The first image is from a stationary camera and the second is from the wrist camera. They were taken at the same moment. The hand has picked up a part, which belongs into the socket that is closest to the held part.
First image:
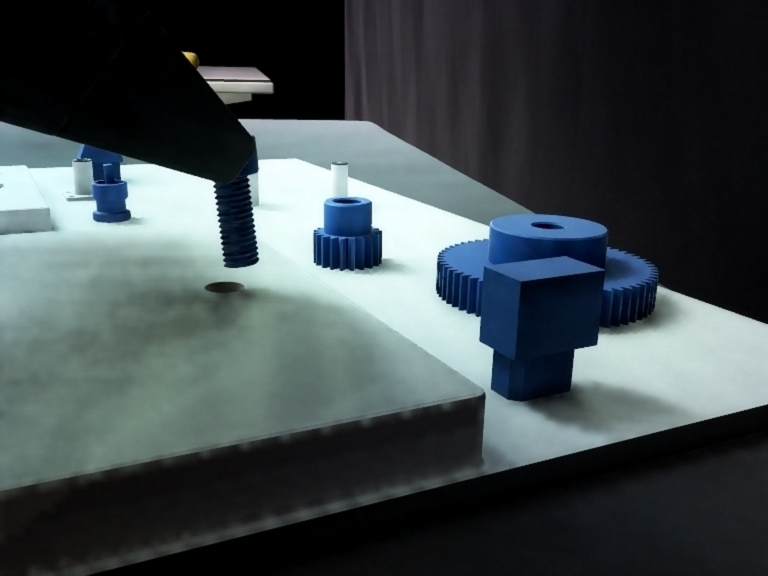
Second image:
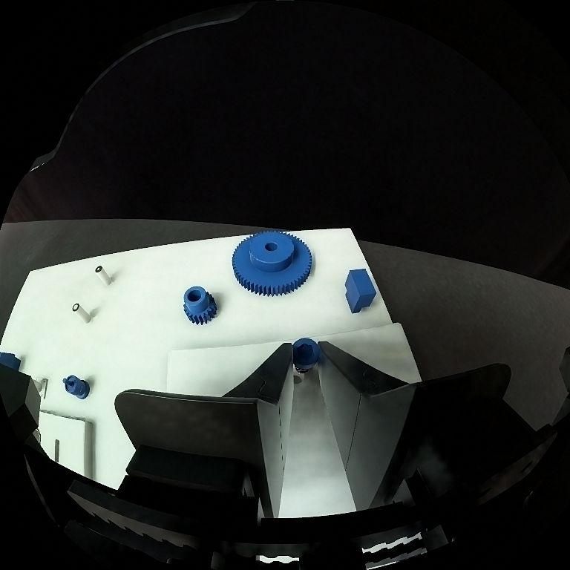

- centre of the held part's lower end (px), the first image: (241,263)
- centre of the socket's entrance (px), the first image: (224,286)
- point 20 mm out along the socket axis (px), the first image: (222,201)
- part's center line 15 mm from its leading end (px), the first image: (233,198)
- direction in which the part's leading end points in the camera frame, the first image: [0.07, 0.96, 0.28]
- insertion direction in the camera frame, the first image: [-0.03, 0.96, 0.28]
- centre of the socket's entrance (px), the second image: (296,375)
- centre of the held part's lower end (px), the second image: (302,366)
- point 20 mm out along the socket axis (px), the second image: (298,364)
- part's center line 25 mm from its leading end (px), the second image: (305,353)
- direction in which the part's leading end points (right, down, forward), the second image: [0.01, 0.53, 0.85]
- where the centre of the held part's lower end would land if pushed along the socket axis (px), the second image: (301,369)
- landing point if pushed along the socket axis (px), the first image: (242,289)

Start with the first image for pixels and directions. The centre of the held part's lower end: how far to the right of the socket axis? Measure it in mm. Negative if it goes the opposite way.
4.0

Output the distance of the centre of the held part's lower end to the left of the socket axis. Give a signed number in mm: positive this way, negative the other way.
-4.0

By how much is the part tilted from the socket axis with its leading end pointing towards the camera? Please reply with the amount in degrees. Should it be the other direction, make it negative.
1.3

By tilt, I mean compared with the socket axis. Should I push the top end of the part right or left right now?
Right

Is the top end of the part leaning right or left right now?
Left

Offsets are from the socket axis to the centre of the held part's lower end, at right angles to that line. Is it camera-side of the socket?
Yes.

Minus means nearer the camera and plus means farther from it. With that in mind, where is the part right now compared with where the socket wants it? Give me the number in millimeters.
-2.4 mm

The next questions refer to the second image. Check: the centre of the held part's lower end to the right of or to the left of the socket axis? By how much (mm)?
right, 2.0 mm
